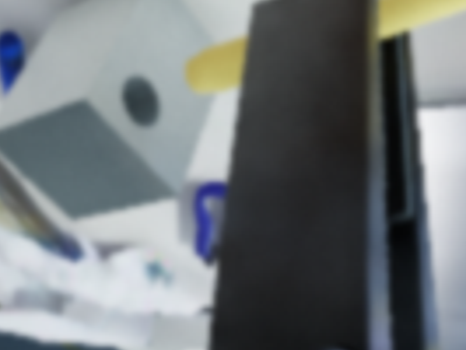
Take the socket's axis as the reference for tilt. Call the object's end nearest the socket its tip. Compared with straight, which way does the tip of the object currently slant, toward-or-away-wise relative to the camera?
Toward the camera

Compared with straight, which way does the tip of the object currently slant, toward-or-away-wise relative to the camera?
Toward the camera

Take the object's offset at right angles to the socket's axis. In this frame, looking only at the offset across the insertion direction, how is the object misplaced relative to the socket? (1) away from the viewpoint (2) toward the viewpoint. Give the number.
2

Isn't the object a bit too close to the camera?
Yes

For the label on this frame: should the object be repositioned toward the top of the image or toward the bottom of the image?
Bottom

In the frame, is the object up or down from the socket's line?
It's up from the line in the frame.
